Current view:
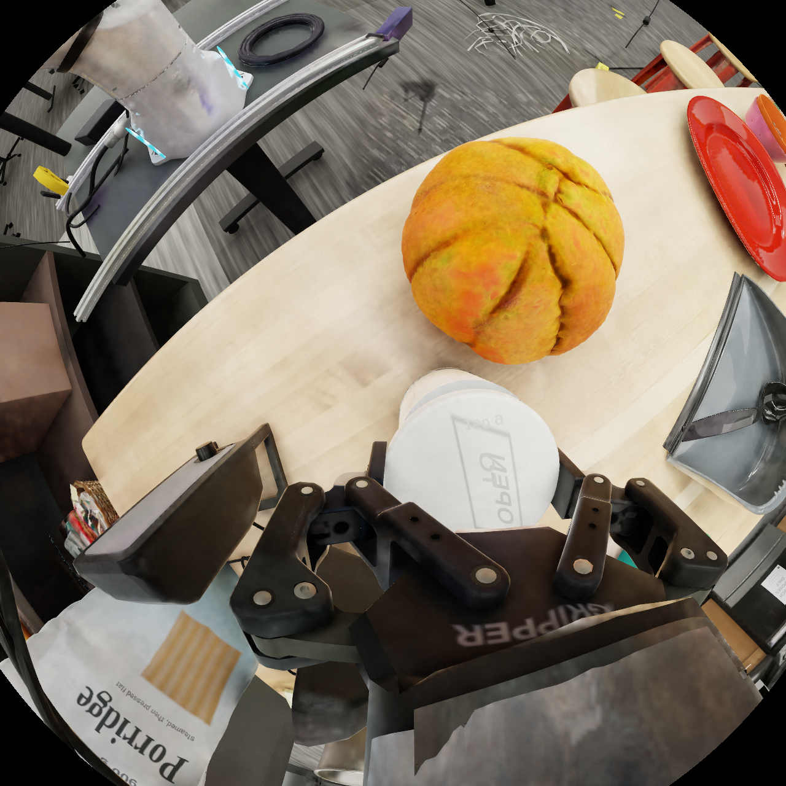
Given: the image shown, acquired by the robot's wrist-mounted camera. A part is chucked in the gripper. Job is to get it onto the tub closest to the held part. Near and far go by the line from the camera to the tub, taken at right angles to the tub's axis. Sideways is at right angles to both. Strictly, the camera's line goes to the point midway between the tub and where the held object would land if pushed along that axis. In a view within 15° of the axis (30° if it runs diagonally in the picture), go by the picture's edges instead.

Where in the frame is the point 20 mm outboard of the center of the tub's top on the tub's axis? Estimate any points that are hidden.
(477, 465)
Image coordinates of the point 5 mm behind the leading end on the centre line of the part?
(473, 480)
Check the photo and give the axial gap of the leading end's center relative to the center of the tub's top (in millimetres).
20.5
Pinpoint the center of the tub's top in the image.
(469, 452)
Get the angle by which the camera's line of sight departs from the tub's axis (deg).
20.4
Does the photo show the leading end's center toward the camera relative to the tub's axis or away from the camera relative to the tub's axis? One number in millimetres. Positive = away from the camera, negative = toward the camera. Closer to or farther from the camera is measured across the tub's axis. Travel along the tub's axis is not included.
+2.9
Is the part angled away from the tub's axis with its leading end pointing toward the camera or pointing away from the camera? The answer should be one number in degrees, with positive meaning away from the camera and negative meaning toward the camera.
-2.8
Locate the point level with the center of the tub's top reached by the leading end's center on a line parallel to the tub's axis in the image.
(464, 461)
